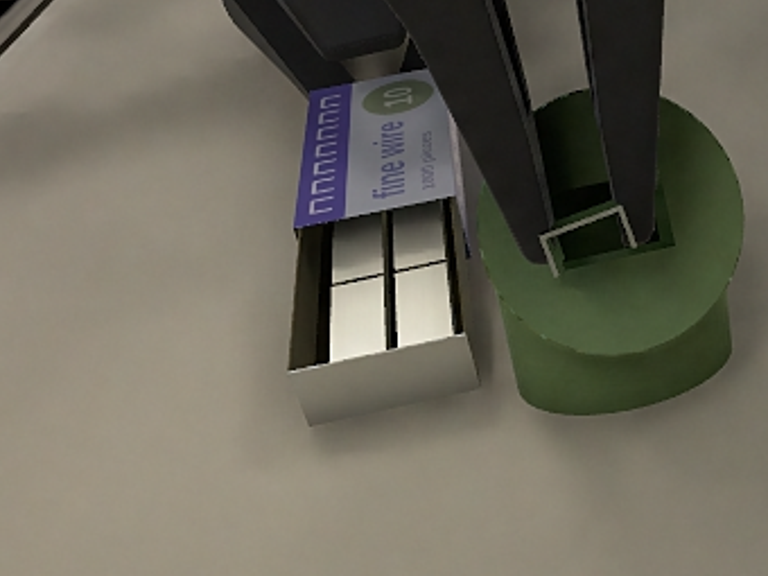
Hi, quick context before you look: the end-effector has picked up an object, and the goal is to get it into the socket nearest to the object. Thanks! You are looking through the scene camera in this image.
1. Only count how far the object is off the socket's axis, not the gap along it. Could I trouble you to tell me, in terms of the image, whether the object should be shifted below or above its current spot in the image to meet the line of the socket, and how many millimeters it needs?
Above, 1.0 mm

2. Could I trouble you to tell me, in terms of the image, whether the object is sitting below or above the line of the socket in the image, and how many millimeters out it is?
Below, 1.0 mm

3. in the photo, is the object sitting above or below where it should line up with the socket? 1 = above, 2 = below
2

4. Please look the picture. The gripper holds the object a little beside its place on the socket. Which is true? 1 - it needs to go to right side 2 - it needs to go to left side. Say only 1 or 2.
1

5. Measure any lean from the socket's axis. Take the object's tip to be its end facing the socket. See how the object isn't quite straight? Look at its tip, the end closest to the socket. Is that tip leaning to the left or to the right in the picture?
Right

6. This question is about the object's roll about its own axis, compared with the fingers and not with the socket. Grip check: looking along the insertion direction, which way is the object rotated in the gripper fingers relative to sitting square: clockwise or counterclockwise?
Counterclockwise

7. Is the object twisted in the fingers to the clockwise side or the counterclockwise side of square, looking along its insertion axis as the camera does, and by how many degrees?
the counterclockwise side, 9 degrees

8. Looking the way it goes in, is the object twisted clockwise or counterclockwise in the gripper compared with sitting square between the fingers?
It's twisted counterclockwise in the gripper.

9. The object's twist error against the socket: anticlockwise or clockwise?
The twist error is anticlockwise.

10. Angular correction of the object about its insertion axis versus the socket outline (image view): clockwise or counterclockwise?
clockwise
